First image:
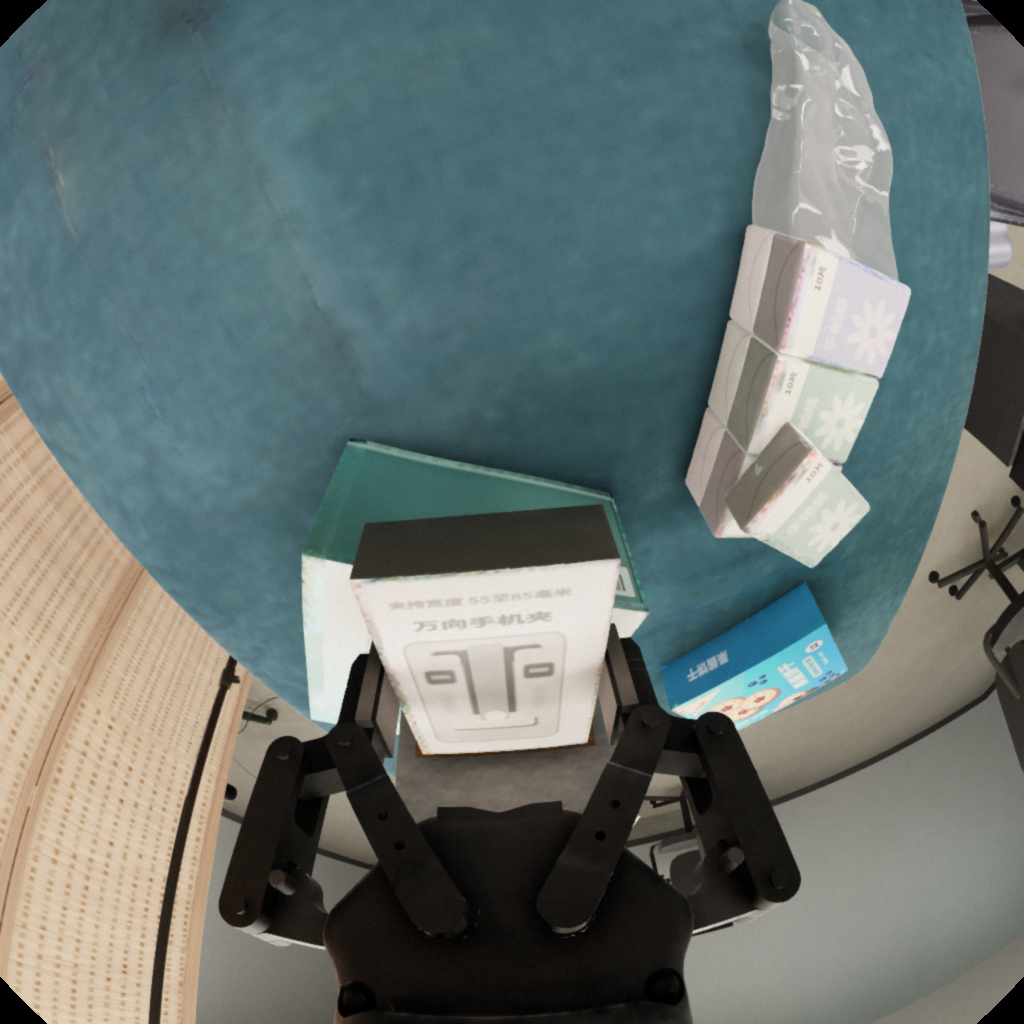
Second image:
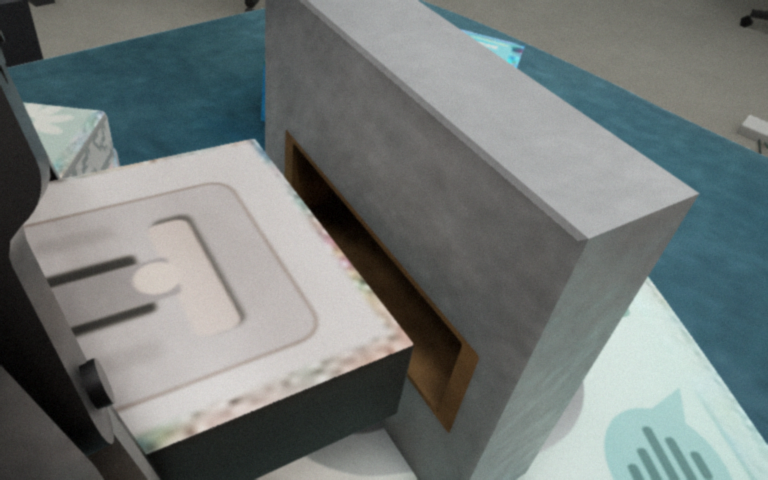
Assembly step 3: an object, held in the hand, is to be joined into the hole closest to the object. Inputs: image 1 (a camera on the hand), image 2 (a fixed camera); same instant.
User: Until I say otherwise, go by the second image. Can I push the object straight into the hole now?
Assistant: No. Move the object 0.37 cm down in the image and 0.35 cm farther from the camera. Then guide it straight in.
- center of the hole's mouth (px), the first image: (503, 727)
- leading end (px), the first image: (503, 727)
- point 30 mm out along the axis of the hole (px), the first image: (497, 697)
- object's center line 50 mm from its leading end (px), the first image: (492, 667)
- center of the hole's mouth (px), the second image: (358, 265)
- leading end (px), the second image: (319, 262)
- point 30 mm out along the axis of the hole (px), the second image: (238, 307)
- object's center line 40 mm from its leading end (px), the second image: (135, 325)
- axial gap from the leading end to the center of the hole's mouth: 1.05 cm
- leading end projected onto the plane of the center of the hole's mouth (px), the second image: (359, 248)
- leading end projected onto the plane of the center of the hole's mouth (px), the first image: (505, 737)
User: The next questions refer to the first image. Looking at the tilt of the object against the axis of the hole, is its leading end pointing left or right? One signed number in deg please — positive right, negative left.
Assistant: 0
